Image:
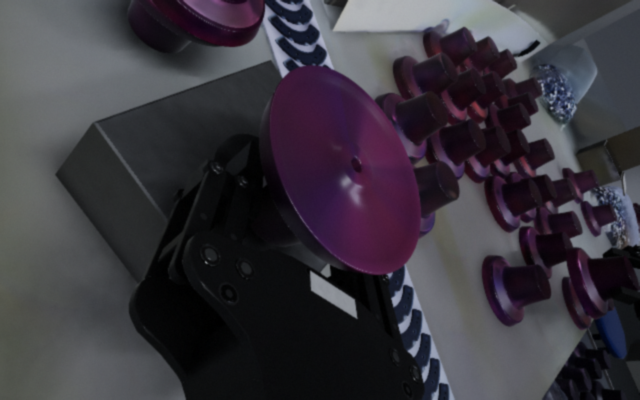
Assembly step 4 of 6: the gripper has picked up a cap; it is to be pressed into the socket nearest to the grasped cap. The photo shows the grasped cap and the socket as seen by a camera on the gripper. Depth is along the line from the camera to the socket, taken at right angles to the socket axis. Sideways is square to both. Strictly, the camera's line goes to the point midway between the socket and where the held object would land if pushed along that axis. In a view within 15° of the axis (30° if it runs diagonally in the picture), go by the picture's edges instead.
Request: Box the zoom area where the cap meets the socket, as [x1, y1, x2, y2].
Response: [80, 50, 430, 400]
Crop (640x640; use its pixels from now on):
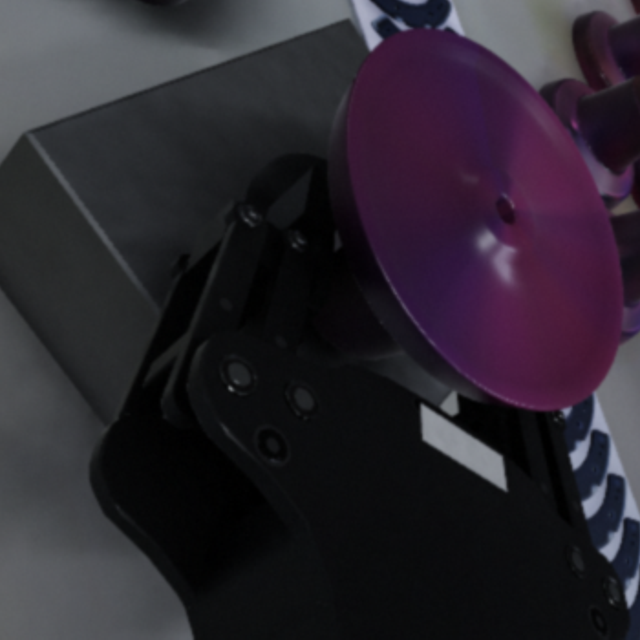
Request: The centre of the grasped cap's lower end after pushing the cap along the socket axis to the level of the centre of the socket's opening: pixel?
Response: (318, 306)
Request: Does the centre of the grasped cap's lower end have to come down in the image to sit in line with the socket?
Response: no
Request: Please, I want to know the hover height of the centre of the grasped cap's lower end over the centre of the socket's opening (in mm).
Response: 16.0 mm
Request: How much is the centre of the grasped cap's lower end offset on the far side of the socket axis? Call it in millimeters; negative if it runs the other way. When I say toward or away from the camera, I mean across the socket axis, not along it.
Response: -13.8
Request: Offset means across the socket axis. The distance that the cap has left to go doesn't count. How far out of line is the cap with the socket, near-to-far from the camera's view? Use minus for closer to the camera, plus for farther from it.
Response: -13.8 mm
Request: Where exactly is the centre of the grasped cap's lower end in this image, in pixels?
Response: (358, 285)
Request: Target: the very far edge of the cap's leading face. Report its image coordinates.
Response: (401, 257)
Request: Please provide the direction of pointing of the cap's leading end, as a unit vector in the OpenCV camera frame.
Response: [-0.70, 0.33, 0.64]
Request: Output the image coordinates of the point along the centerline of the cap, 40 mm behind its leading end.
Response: (483, 222)
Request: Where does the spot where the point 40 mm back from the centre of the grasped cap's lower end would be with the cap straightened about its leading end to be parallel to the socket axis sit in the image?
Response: (480, 220)
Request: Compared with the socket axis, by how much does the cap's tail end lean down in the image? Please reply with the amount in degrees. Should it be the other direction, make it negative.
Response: 1
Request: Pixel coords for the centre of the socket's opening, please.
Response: (324, 235)
